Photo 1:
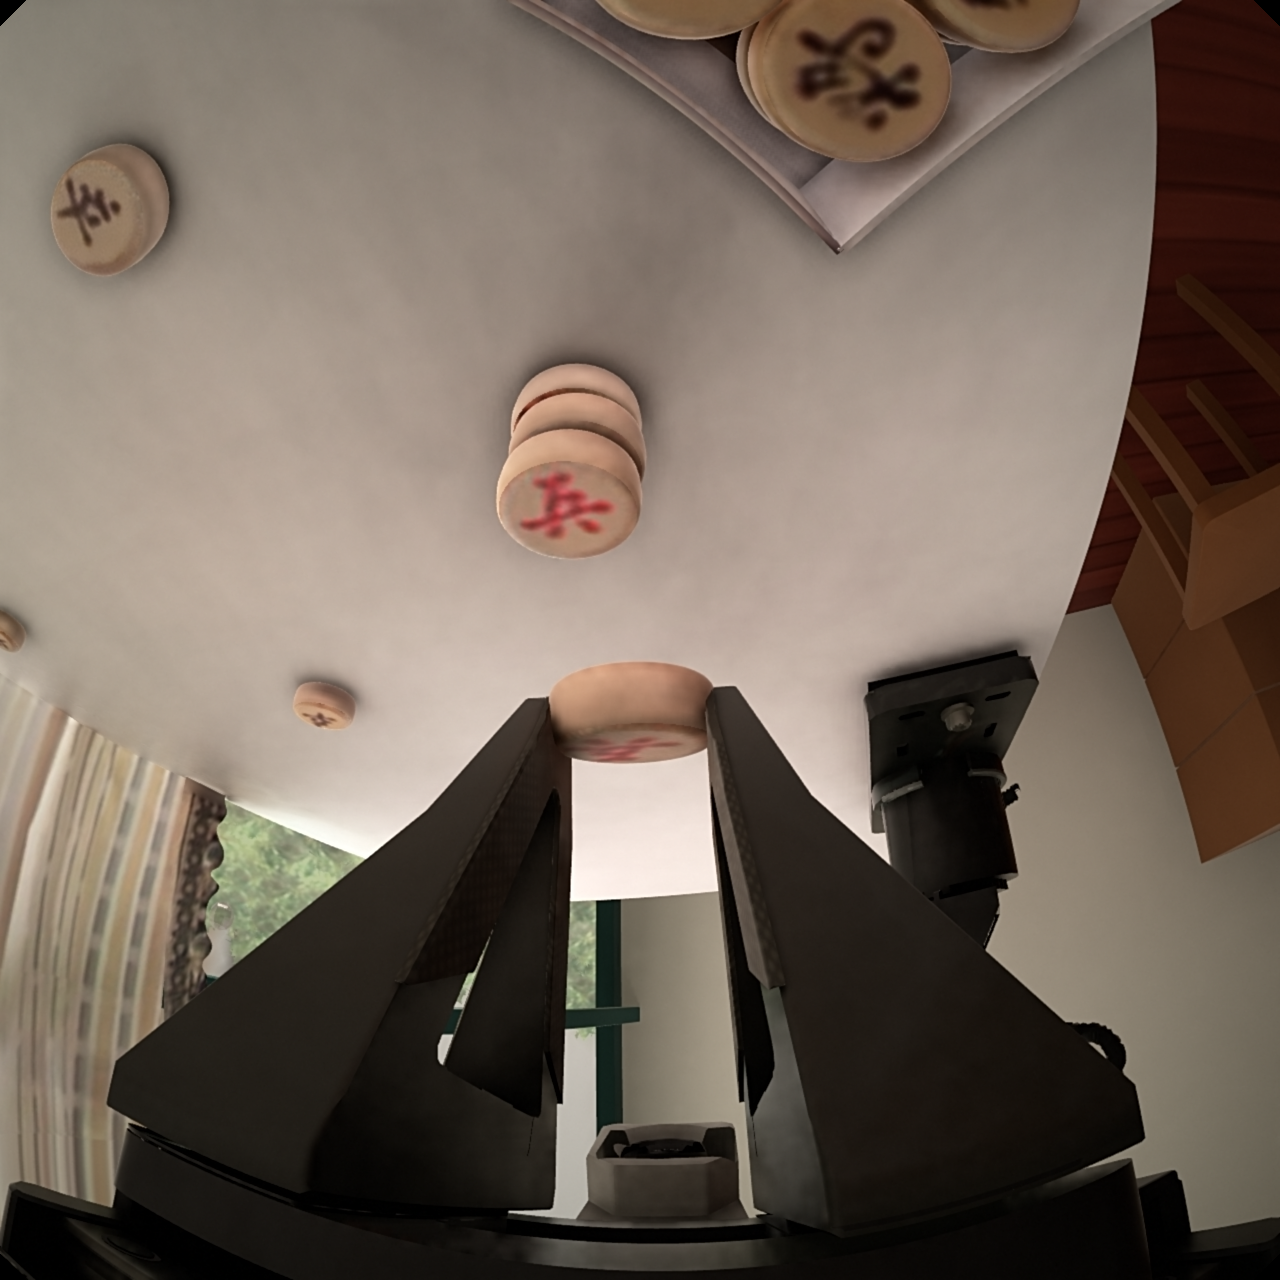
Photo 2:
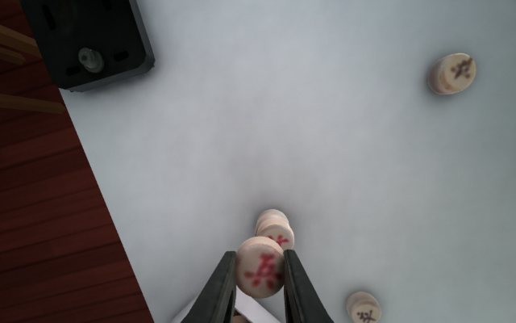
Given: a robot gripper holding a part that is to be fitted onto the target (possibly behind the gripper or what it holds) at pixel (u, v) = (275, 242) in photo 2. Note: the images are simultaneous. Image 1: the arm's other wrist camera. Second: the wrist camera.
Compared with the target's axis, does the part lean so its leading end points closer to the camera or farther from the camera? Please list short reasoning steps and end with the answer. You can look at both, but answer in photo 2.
If it were straight, the part would be seen about 36° from end-on
It's seen about 26° from end-on
Its back end leans 36 - 26 = 10° closer to the camera, so its leading end points farther from the camera
Answer: farther
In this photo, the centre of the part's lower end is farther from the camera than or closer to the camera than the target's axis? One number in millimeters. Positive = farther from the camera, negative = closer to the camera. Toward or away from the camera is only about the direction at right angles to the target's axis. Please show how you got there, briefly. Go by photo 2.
Photo 2: leading end at [260, 260], target at [275, 242]
Photo 1: leading end at [631, 687], target at [567, 516]
Let g be the gap along the axis, d the offset away from photo 2's camera, and s the offset to the right in photo 2
s ≈ -9.8 mm
In photo 2 it looks 7.8 mm out along the axis: 0.53 g + 0.85 d + 0.06 s = 7.8
In photo 1 it looks 25.9 mm out along the axis: 0.71 g - 0.67 d + 0.22 s = 25.9
Solving: g = 30.7 mm, d = -9.3 mm
Answer: -9.3
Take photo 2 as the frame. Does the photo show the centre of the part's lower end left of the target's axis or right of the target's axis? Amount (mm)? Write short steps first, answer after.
Leading end at [260, 260], target at [275, 242]
Gap along the axis ≈ 30.6 mm
Pushed straight on, it lands at [260, 230]
Its miss has a component of 14.4 px left
Scale that way ≈ 1.47 px/mm
Offset = 14.4 / 1.47 = 9.8 mm
Answer: left, 9.8 mm
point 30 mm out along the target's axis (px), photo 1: [556, 660]
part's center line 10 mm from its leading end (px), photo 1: [634, 748]
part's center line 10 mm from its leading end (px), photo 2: [259, 271]
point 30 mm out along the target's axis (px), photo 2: [280, 275]
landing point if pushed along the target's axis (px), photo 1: [630, 543]
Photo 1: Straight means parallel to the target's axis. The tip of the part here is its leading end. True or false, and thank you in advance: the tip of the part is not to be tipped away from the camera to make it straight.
False
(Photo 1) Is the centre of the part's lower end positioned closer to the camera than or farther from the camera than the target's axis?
farther
